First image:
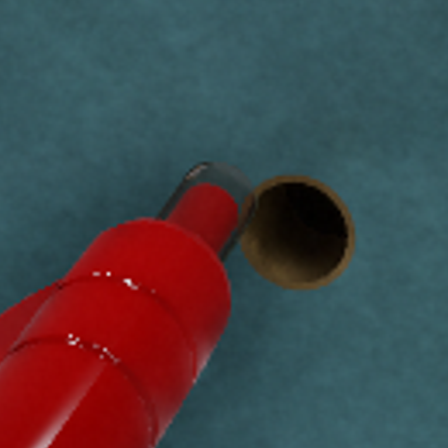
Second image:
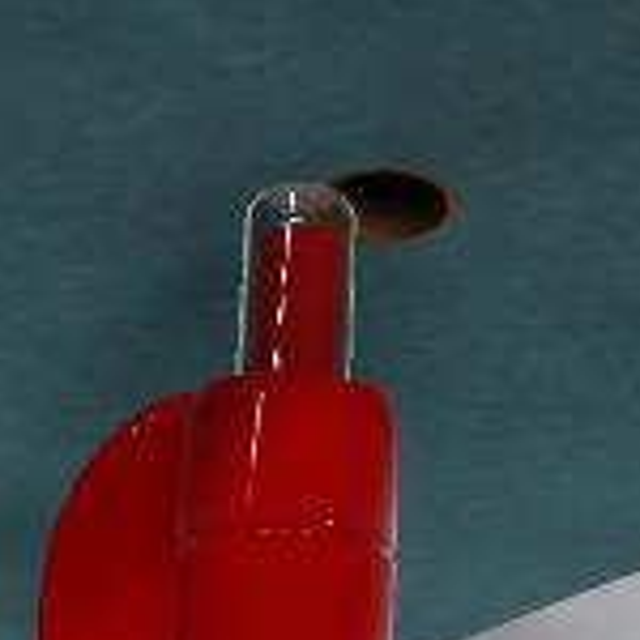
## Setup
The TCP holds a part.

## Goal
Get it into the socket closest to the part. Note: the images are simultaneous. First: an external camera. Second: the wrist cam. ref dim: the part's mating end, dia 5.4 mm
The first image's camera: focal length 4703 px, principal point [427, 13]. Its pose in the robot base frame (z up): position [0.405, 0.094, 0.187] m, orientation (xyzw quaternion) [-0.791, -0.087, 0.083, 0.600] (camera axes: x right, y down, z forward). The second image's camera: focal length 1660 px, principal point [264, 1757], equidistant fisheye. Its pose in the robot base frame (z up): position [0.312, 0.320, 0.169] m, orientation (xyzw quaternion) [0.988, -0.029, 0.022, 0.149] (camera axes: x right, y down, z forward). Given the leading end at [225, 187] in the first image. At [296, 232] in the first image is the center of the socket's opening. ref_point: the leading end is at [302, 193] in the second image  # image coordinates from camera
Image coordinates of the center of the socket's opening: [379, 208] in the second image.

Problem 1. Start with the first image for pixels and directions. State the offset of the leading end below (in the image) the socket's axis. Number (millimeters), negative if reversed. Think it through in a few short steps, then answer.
Leading end at [225, 187], socket at [296, 232]
Gap along the axis ≈ 1.6 mm
Pushed straight in, it lands at [232, 180]
Its miss has a component of 47.8 px up in the image
Scale that way ≈ 14.44 px/mm
Offset = 47.8 / 14.44 = 3.3 mm
Answer: -3.3
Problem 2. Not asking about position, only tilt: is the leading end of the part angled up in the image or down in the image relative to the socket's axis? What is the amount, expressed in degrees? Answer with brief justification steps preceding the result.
Leading end at [225, 187]
30 mm back along its center line: [59, 434]
If it were straight, that would be at [86, 337]
The difference has a component of 104.3 px down in the image
At about 15.7 px/mm, that's 104.3 / 15.7 = 6.6 mm
Its back end leans asin(6.6 / 30) = 13° that way, so its leading end points up in the image
Answer: 13° up
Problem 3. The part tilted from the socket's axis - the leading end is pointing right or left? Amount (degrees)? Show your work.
Leading end at [225, 187]
30 mm back along its center line: [59, 434]
If it were straight, that would be at [86, 337]
The difference has a component of 33.6 px left
At about 15.98 px/mm, that's 33.6 / 15.98 = 2.1 mm
Its back end leans asin(2.1 / 30) = 4° that way, so its leading end points right
Answer: 4° right
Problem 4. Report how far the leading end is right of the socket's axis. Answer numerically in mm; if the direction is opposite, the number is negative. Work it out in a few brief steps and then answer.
Leading end at [225, 187], socket at [296, 232]
Gap along the axis ≈ 1.6 mm
Pushed straight in, it lands at [232, 180]
Its miss has a component of 63.7 px left
Scale that way ≈ 14.67 px/mm
Offset = 63.7 / 14.67 = 4.3 mm
Answer: -4.3
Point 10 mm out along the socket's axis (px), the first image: [255, 280]
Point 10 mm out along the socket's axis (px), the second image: [393, 354]
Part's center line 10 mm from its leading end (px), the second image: [294, 362]
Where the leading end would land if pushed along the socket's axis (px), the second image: [300, 171]
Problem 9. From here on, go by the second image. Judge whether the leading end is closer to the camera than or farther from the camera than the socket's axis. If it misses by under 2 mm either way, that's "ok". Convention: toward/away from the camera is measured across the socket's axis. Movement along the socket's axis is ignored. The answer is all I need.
Closer
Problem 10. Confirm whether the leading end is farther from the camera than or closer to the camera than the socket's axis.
Closer
